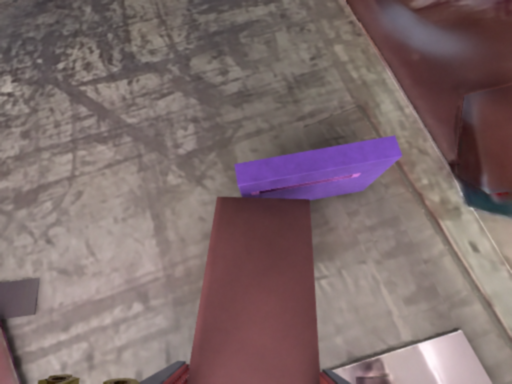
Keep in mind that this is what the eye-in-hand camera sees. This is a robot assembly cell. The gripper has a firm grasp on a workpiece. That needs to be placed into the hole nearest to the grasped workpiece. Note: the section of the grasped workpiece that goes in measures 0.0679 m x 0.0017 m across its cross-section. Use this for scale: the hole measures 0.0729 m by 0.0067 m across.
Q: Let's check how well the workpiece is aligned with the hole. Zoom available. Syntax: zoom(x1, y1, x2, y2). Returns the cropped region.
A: zoom(50, 94, 340, 384)
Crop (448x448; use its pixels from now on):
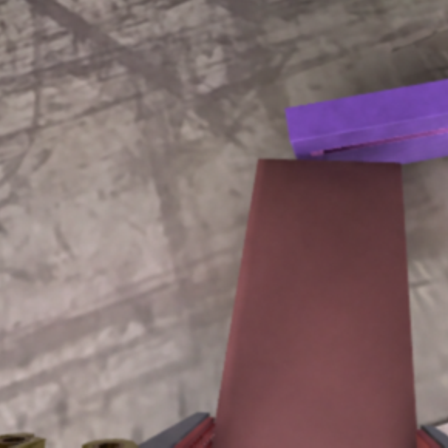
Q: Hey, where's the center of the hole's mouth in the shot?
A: (394, 139)
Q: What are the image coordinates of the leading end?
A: (329, 160)
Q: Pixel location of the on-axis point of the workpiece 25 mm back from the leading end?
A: (326, 208)
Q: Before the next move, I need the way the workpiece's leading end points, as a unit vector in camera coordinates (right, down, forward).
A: [0.06, -0.84, 0.53]
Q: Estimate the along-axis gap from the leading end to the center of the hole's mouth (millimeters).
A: 7
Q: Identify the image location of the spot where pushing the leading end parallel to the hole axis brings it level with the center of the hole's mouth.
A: (327, 146)
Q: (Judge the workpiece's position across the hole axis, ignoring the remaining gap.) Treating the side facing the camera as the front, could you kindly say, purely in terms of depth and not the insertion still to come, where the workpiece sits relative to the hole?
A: In front of it
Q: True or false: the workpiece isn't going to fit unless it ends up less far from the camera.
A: False
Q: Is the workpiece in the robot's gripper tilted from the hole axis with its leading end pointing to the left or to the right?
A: right
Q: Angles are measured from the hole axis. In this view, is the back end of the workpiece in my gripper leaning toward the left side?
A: Yes
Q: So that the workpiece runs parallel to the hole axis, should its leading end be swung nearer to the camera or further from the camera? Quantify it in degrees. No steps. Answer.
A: 16.7 deg nearer
